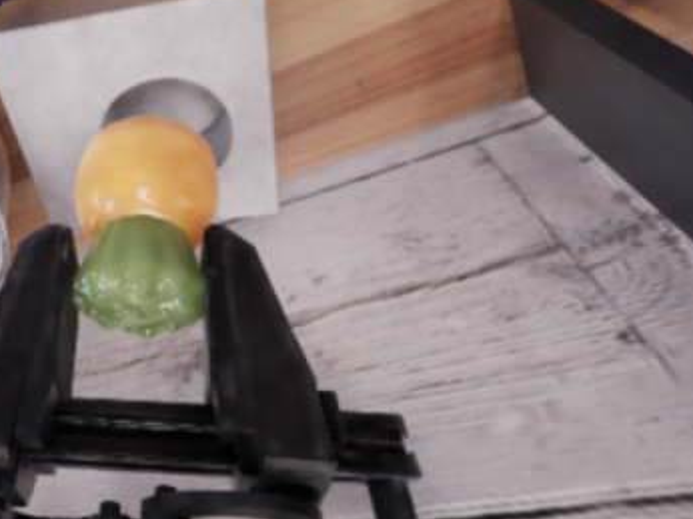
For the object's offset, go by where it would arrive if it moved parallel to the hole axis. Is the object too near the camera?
Yes
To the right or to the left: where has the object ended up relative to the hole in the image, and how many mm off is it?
To the left, 5 mm
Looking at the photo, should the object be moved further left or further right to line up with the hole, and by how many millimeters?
Further right, 5 mm
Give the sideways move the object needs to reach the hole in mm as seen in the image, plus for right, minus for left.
+5 mm
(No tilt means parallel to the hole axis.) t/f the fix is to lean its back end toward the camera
true
